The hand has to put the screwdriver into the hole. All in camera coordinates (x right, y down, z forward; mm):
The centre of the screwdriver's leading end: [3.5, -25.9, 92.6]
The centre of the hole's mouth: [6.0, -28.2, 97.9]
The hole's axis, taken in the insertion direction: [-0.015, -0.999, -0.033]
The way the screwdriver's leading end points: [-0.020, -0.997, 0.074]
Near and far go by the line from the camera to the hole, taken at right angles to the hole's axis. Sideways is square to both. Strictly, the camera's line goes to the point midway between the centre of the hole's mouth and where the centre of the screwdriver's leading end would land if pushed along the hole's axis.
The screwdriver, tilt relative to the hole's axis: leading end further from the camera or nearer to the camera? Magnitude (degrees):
further, 6°

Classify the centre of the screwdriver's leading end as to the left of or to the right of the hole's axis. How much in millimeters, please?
left, 2 mm

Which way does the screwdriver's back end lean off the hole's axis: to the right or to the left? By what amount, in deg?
right, 1°

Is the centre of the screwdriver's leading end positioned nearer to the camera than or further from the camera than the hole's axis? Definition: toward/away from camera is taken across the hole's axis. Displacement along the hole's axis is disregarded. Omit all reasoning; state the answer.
nearer
